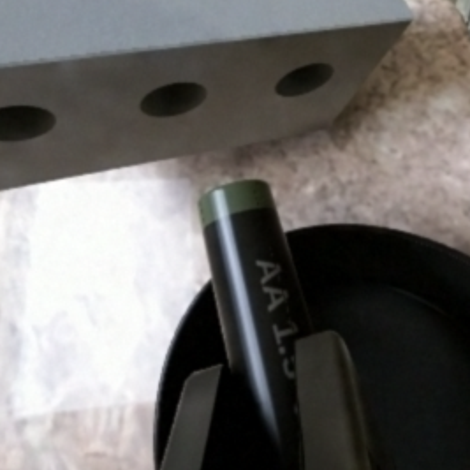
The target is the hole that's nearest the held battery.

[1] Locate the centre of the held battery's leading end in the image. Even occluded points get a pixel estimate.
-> [231, 187]

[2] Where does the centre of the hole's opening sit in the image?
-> [174, 100]

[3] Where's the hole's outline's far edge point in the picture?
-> [178, 114]

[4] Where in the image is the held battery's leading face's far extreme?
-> [233, 198]

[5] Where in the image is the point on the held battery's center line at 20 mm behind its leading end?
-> [260, 301]

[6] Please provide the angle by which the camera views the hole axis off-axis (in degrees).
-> 62°

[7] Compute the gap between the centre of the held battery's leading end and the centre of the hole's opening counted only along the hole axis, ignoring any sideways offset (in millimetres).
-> 25 mm

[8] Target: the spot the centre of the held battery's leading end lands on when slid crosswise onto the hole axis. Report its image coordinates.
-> [200, 207]

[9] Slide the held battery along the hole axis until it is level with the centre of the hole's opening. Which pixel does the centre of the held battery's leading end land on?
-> [200, 77]

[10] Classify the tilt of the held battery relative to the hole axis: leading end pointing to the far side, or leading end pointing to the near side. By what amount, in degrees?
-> far side, 2°

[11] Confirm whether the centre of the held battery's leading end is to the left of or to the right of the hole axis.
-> right

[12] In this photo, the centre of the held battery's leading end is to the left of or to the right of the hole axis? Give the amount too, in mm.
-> right, 7 mm

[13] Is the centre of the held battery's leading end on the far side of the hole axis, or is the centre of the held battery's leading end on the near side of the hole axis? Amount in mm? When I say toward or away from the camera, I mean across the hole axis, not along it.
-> near side, 7 mm

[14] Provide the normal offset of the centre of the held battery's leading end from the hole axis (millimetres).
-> 10 mm
